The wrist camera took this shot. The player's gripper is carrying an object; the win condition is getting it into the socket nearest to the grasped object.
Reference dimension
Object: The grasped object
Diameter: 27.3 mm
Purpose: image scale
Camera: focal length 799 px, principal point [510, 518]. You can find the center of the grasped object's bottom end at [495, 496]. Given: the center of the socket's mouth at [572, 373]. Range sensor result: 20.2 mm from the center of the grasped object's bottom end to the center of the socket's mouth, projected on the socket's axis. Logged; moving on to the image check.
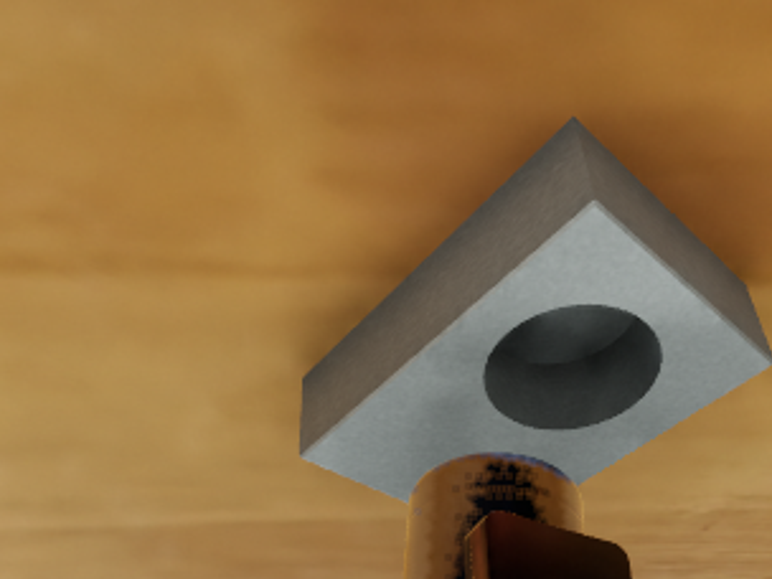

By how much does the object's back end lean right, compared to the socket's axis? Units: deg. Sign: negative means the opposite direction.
-6
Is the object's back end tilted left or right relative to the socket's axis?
left
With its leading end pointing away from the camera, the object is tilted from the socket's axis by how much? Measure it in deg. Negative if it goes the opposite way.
0
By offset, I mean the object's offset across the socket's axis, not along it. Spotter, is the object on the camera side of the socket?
No
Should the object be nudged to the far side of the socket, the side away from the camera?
No
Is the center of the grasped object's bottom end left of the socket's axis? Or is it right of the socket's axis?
left
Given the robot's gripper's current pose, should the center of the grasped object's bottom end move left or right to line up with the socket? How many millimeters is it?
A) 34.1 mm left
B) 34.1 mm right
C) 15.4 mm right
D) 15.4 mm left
C
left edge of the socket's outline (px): [484, 387]
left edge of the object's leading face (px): [413, 502]
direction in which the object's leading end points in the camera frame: [0.00, -0.85, 0.53]
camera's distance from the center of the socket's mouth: 13.7 cm
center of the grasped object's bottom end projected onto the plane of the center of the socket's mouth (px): [485, 400]
